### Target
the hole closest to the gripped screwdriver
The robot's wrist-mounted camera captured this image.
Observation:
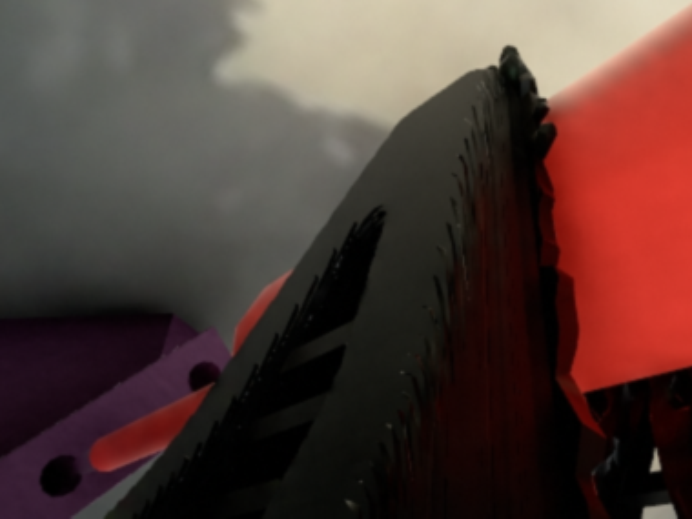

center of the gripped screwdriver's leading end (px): (82, 464)
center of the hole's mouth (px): (61, 475)
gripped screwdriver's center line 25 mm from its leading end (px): (129, 443)
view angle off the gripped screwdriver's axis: 16°
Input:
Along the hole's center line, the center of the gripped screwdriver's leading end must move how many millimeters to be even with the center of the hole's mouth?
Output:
Hard to tell from nearly end-on: roughly 4 to 24 mm. A look from the side would help.
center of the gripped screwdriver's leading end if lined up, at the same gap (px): (72, 470)
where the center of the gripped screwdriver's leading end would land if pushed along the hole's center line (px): (71, 469)
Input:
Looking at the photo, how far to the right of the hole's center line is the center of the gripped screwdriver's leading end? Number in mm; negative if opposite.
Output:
1.3
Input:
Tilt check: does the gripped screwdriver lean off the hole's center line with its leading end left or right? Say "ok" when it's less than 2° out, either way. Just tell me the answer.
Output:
ok
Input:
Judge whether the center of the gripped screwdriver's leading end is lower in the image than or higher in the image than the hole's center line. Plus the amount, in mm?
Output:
higher, 1.2 mm
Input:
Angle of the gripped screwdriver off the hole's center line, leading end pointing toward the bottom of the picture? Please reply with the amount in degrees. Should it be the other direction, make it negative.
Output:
0
